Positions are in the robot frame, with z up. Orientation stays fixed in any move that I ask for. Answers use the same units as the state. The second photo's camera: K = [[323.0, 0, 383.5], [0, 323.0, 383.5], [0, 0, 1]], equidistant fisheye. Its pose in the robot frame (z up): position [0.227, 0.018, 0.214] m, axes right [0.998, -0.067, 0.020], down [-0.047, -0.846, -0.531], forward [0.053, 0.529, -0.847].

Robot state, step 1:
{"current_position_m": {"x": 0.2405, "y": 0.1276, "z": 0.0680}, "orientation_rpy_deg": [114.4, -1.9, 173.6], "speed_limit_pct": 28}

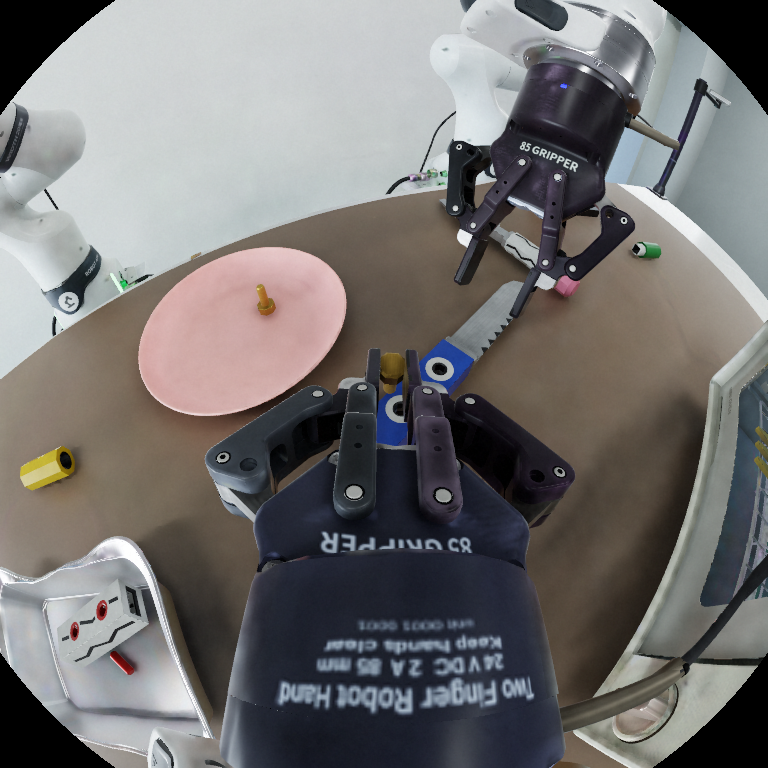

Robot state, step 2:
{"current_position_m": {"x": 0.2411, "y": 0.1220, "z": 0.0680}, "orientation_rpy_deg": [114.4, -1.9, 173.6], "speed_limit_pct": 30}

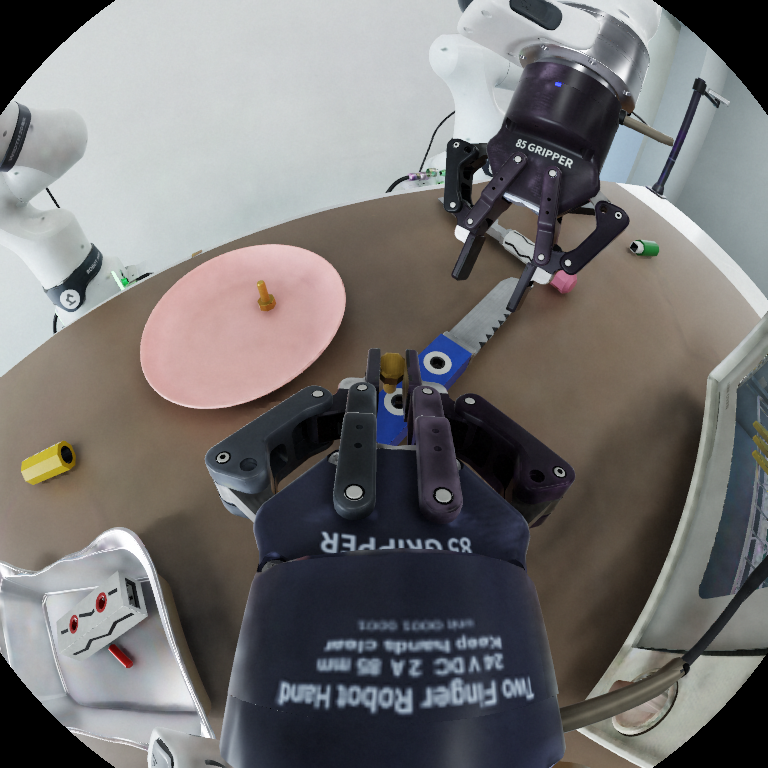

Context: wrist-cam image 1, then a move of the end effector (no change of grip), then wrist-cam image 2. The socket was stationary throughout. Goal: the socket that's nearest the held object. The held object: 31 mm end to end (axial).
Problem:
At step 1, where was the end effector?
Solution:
{"x": 0.2405, "y": 0.1276, "z": 0.0680}
